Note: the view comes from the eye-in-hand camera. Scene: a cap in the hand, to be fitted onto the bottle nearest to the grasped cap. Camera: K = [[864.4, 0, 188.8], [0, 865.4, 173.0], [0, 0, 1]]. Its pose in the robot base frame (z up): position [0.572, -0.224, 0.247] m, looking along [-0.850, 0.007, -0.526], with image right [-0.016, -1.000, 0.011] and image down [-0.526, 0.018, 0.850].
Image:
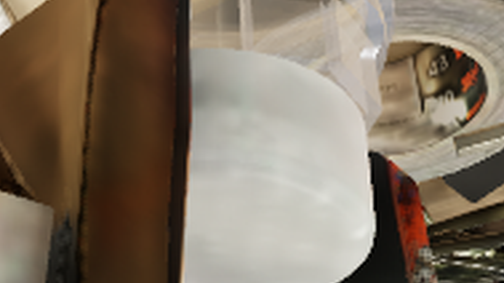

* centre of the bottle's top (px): (262, 125)
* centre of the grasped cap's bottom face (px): (218, 140)
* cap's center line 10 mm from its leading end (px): (211, 236)
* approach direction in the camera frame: [-0.01, -0.85, 0.53]
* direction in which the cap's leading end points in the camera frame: [0.08, -0.85, 0.52]
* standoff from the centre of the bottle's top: 1.8 mm
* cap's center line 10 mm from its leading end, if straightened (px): (221, 236)
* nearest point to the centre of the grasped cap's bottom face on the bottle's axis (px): (263, 141)
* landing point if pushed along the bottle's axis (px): (217, 124)
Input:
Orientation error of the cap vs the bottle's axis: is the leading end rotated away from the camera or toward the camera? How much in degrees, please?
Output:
0°
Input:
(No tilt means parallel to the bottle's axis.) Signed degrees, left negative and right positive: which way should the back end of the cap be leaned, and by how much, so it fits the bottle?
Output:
+5°
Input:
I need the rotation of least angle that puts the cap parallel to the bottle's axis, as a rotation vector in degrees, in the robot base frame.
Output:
[5, 0, 0]
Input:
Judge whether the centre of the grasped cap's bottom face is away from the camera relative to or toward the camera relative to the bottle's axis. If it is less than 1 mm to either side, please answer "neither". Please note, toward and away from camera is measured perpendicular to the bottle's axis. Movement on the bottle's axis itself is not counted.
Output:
neither
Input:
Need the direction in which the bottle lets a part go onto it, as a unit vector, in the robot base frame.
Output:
[0.00, 0.00, -1.00]
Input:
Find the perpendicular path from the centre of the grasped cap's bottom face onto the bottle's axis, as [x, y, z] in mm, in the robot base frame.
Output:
[-0.2, -4.2, 0.0]
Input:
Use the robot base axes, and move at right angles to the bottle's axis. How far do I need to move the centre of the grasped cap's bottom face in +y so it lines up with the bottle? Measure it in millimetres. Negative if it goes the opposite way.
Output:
-4.2
